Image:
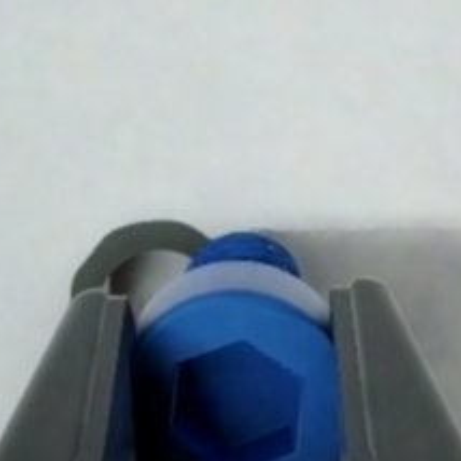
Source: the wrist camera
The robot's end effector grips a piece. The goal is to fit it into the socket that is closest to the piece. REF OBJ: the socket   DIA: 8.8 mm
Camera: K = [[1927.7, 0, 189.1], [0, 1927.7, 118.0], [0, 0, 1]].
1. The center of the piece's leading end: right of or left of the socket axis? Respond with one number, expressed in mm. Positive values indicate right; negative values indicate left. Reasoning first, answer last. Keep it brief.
Leading end at [242, 289], socket at [161, 313]
Gap along the axis ≈ 1.2 mm
Pushed straight in, it lands at [242, 286]
Its miss has a component of 81.3 px right
Scale that way ≈ 14.55 px/mm
Offset = 81.3 / 14.55 = 5.6 mm
Answer: 5.6
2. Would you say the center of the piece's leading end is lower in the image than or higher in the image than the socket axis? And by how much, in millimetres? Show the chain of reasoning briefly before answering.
Leading end at [242, 289], socket at [161, 313]
Gap along the axis ≈ 1.2 mm
Pushed straight in, it lands at [242, 286]
Its miss has a component of 27.8 px up in the image
Scale that way ≈ 14.35 px/mm
Offset = 27.8 / 14.35 = 1.9 mm
Answer: Higher, 1.9 mm
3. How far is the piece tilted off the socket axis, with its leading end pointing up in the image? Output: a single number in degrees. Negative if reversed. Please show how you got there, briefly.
Leading end at [242, 289]
20 mm back along its center line: [237, 367]
If it were straight, that would be at [237, 354]
The difference has a component of 12.6 px down in the image
At about 17.04 px/mm, that's 12.6 / 17.04 = 0.7 mm
Its back end leans asin(0.7 / 20) = 2° that way, so its leading end points up in the image
Answer: 2
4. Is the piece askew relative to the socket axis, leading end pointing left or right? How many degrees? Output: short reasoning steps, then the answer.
Leading end at [242, 289]
20 mm back along its center line: [237, 367]
If it were straight, that would be at [237, 354]
The difference has a component of 0.2 px right
At about 17.35 px/mm, that's 0.2 / 17.35 = 0.0 mm
Its back end leans asin(0.0 / 20) = 0° that way
Answer: 0°
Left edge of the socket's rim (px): [96, 312]
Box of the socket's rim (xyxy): [97, 249, 225, 376]
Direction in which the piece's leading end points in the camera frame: [0.04, -0.14, 0.99]
